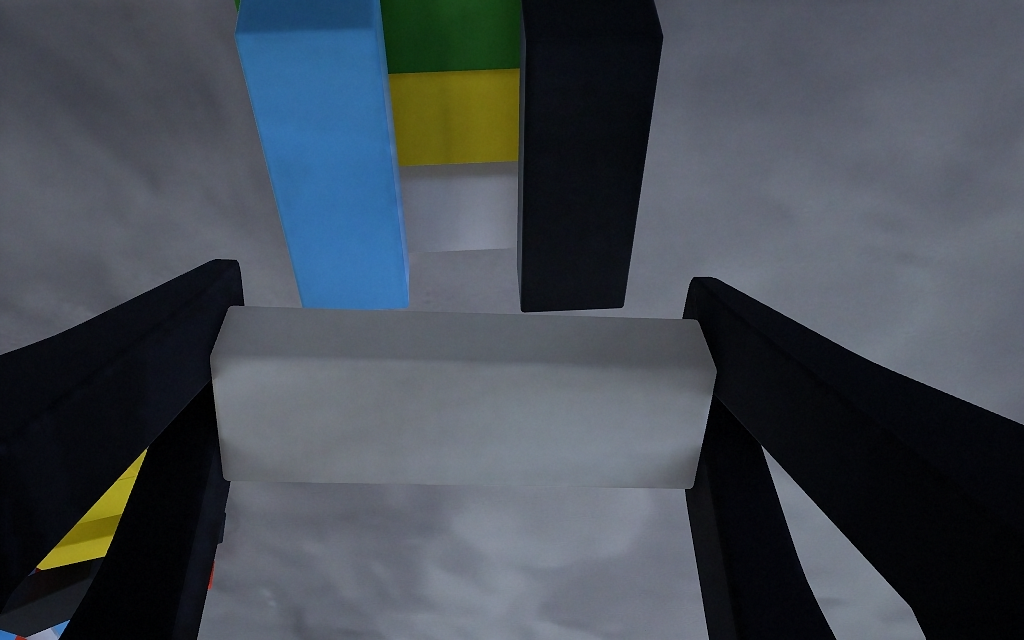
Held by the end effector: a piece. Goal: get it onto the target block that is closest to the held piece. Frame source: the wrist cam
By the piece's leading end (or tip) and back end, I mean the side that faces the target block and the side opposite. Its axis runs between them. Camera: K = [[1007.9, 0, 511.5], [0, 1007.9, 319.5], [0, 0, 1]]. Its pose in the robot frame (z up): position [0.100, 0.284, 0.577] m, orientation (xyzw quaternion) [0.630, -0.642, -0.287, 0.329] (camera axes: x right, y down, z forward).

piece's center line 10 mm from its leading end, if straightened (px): (467, 448)
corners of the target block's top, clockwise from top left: (387, 74), (520, 70), (518, 164), (397, 168)

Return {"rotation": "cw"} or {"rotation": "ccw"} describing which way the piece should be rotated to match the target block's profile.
{"rotation": "ccw"}

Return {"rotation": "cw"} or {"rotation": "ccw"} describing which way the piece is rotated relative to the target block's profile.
{"rotation": "cw"}
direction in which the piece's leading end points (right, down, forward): [-0.05, -0.53, 0.85]

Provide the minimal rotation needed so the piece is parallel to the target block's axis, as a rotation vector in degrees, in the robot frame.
[1, -20, 0]

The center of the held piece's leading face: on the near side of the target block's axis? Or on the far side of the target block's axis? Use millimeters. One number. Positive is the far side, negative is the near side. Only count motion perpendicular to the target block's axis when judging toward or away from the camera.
+0.3
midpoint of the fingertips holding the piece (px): (466, 314)

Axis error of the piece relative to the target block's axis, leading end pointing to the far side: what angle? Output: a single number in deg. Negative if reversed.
+20

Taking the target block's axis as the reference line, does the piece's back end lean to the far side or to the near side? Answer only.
near side

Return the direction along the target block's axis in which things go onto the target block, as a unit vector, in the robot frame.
[0.00, 0.00, -1.00]
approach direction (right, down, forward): [-0.06, -0.78, 0.62]

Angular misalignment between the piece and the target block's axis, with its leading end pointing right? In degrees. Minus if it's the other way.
+1
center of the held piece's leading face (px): (464, 372)
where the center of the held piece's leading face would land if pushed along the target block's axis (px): (454, 123)
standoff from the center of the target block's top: 42.3 mm

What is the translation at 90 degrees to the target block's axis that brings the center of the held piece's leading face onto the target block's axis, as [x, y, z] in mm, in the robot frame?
[0.3, -0.3, 0.0]
